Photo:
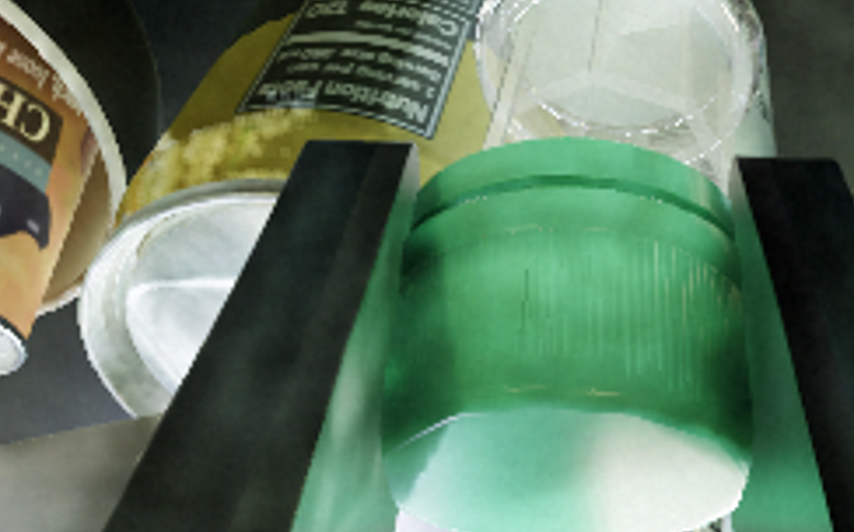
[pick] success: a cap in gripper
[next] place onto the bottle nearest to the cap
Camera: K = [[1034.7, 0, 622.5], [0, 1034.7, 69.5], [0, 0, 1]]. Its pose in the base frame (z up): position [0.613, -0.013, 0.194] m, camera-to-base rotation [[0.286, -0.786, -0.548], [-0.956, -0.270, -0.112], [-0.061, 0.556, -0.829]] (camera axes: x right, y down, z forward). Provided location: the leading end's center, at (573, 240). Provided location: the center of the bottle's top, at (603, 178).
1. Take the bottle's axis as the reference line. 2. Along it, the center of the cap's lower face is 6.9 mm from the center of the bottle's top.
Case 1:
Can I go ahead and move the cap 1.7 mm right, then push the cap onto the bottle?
No. Tilt the cap's tail end 5° left and 13° towards the camera, pivoting on its leading end. Then make that move, and push it straight on.
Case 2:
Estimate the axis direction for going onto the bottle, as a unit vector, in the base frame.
[0.00, 0.00, -1.00]
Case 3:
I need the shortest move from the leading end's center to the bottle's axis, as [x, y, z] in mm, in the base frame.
[0.8, -1.5, 0.0]
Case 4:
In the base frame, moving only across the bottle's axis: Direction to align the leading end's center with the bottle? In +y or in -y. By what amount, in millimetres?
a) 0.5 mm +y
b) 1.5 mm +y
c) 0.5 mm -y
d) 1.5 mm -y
d
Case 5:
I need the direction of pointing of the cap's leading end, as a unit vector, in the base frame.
[0.20, 0.12, -0.97]
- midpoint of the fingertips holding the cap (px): (572, 262)
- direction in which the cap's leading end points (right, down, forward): [0.00, -0.73, 0.68]
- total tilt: 14°
